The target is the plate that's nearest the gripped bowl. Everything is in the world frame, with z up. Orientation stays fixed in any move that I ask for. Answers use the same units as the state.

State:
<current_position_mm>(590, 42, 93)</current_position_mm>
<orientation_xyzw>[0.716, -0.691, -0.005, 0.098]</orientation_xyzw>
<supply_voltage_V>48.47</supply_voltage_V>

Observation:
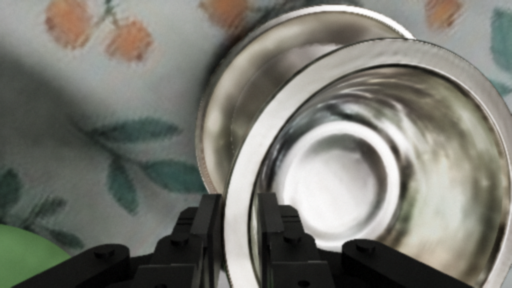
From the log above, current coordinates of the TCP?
(590, 42, 93)
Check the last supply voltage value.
48.47 V
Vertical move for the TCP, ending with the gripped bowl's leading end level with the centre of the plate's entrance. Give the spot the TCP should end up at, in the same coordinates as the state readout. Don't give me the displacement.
(590, 42, 60)
